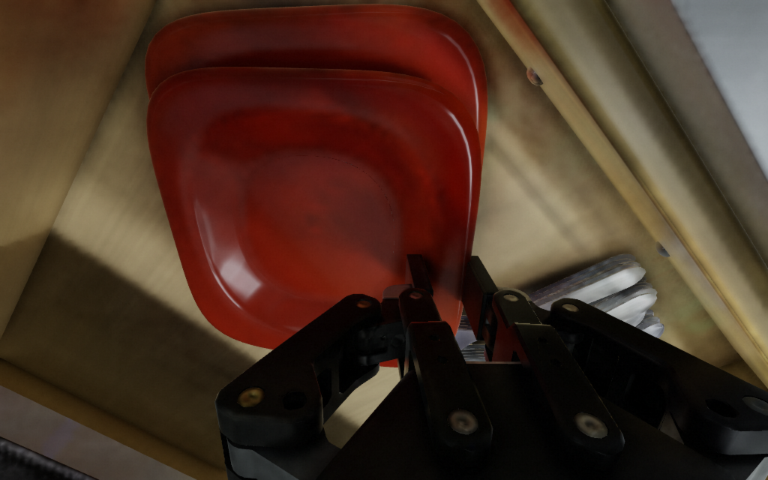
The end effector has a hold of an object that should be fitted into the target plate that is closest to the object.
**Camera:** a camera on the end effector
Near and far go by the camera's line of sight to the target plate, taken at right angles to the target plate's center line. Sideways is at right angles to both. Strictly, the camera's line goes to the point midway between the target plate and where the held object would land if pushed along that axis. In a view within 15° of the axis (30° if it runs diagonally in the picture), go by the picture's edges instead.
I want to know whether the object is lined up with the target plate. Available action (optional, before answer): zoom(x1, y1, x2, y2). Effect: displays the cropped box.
zoom(100, 0, 530, 430)
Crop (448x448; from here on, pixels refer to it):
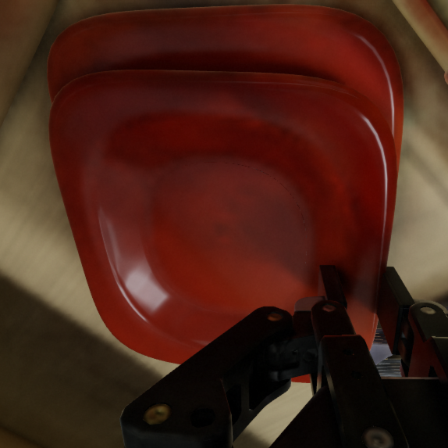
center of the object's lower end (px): [228, 241]
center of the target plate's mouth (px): [229, 201]

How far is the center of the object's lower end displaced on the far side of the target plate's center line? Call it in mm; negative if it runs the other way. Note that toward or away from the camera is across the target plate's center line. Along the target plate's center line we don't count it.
+13.8

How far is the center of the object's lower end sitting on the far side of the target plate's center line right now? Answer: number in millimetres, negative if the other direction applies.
+13.8
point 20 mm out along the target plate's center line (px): [216, 221]
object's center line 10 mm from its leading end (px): [221, 250]
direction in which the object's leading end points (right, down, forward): [0.19, -0.46, 0.87]
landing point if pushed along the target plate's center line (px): [233, 230]

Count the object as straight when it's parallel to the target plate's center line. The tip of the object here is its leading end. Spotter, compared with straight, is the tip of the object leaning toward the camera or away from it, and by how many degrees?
Away from the camera, 3°
